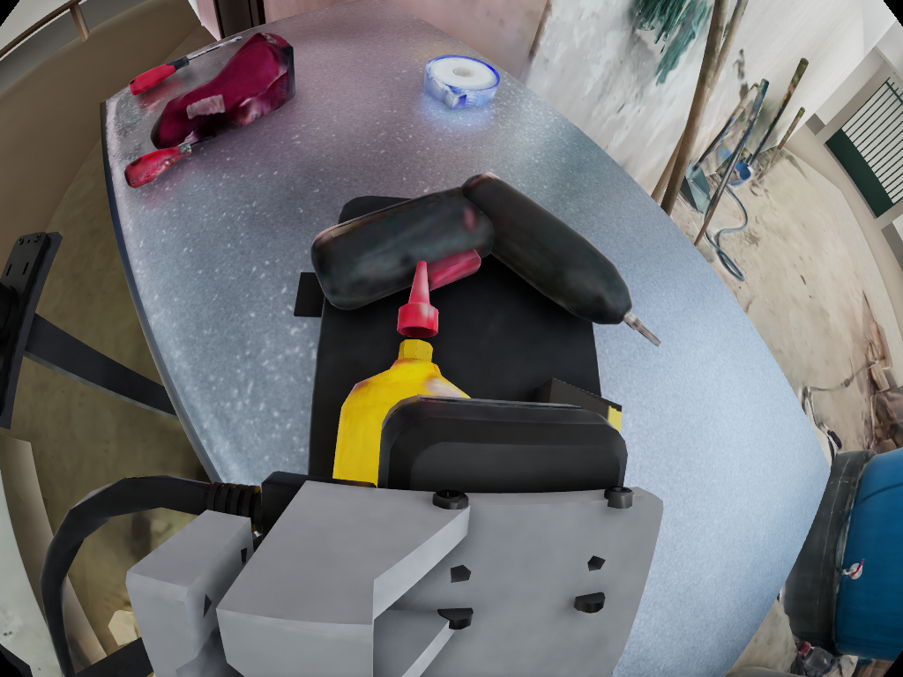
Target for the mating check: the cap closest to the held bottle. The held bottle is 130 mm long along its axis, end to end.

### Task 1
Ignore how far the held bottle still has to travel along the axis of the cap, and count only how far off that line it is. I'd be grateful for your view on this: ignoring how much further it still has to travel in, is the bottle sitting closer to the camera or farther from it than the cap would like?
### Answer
closer
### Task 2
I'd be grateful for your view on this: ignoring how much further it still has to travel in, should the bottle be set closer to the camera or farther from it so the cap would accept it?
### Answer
farther
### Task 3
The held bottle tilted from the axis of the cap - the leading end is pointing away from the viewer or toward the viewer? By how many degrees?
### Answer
Away, 7°
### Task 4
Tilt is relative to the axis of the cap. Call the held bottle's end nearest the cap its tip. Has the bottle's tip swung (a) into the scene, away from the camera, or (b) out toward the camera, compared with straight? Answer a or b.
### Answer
a
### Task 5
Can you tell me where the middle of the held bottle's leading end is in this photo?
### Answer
[416, 345]
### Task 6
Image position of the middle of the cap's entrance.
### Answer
[417, 331]
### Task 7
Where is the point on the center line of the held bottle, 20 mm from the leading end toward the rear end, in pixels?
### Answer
[411, 386]
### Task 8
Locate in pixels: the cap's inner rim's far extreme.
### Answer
[416, 336]
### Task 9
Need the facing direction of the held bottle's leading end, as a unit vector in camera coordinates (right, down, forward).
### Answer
[0.08, -0.91, 0.40]
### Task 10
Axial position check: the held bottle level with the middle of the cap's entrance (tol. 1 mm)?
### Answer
No
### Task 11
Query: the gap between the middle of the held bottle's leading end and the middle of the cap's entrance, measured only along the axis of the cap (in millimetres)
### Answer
8.5 mm
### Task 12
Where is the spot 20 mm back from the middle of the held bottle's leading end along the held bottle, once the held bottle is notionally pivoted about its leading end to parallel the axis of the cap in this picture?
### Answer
[413, 387]
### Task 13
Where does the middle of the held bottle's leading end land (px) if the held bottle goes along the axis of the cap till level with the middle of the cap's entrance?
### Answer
[418, 328]
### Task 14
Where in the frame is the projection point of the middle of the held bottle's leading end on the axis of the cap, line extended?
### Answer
[415, 348]
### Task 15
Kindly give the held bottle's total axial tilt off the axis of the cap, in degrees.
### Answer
8°
